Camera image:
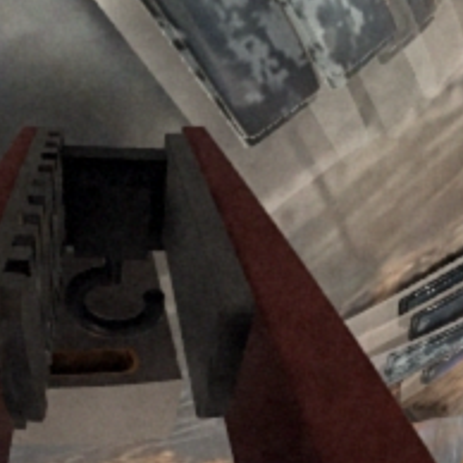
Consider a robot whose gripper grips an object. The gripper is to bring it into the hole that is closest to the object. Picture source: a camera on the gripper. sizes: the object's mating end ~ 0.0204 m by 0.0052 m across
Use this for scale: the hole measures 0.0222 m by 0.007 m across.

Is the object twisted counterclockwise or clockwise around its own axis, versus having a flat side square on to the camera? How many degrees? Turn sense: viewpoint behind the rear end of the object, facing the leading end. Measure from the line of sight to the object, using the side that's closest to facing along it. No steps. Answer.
clockwise, 5°
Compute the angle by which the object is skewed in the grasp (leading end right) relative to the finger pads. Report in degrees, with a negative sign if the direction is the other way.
0
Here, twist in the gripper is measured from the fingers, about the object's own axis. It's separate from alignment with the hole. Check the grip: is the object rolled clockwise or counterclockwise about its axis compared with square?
clockwise
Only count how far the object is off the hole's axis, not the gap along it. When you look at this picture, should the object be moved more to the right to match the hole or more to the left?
left
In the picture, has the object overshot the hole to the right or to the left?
It has overshot to the right.
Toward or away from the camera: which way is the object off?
Toward the camera
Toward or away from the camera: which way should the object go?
Away from the camera
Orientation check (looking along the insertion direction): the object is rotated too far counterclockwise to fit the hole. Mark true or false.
False
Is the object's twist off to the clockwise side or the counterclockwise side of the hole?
clockwise
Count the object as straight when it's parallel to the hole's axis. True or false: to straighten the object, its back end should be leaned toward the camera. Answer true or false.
true
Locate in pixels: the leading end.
(114, 335)
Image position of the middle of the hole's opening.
(87, 362)
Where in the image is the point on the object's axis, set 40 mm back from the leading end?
(112, 173)
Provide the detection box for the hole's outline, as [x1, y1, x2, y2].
[43, 349, 133, 374]
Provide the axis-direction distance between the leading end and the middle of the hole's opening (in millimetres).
16.5 mm
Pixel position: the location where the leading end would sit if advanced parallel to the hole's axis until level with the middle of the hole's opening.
(114, 376)
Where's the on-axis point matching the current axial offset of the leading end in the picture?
(84, 320)
